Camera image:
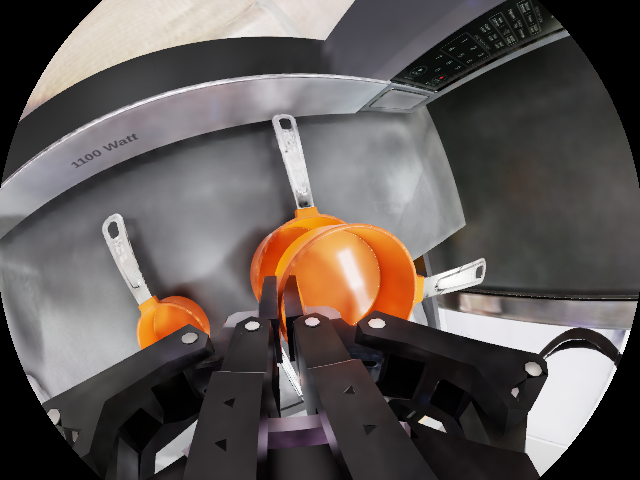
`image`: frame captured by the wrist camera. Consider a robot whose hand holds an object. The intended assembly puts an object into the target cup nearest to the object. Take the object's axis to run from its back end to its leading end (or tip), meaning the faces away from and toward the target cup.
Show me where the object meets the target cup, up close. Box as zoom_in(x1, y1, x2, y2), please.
zoom_in(210, 120, 470, 380)
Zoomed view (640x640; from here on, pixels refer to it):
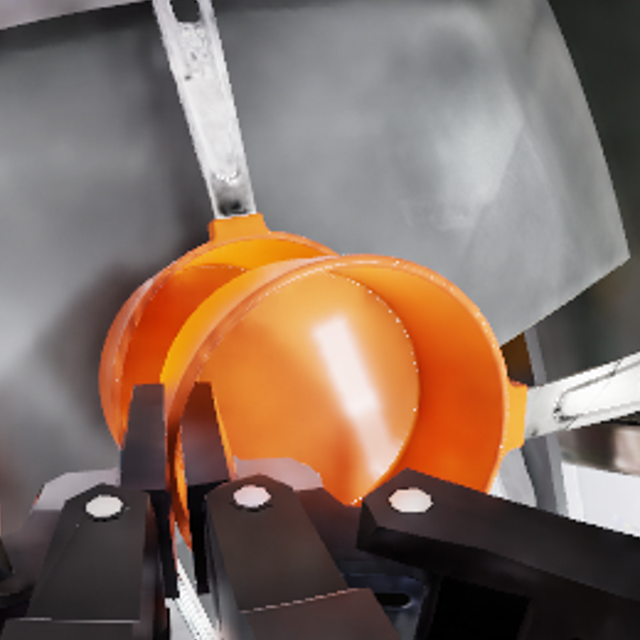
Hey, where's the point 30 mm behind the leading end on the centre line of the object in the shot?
(351, 444)
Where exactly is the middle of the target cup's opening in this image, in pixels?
(275, 391)
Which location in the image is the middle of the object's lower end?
(300, 403)
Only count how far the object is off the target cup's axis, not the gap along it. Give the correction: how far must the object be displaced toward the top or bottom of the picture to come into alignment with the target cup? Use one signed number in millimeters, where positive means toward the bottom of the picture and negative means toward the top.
-1 mm
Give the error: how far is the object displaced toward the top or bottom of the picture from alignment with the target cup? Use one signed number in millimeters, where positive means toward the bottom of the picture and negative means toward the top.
+1 mm
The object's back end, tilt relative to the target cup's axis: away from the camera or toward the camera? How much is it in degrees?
Toward, 6°
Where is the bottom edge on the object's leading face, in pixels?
(258, 529)
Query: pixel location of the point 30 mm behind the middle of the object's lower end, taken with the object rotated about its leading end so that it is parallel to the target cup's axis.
(371, 420)
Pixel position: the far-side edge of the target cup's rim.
(393, 419)
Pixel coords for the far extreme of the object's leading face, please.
(415, 431)
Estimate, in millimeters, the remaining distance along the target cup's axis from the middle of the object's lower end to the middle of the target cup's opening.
17 mm
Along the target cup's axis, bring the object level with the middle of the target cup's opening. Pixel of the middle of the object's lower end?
(271, 396)
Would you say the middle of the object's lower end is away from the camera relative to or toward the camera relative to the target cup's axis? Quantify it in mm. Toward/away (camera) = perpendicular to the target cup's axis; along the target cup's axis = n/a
Toward, 1 mm
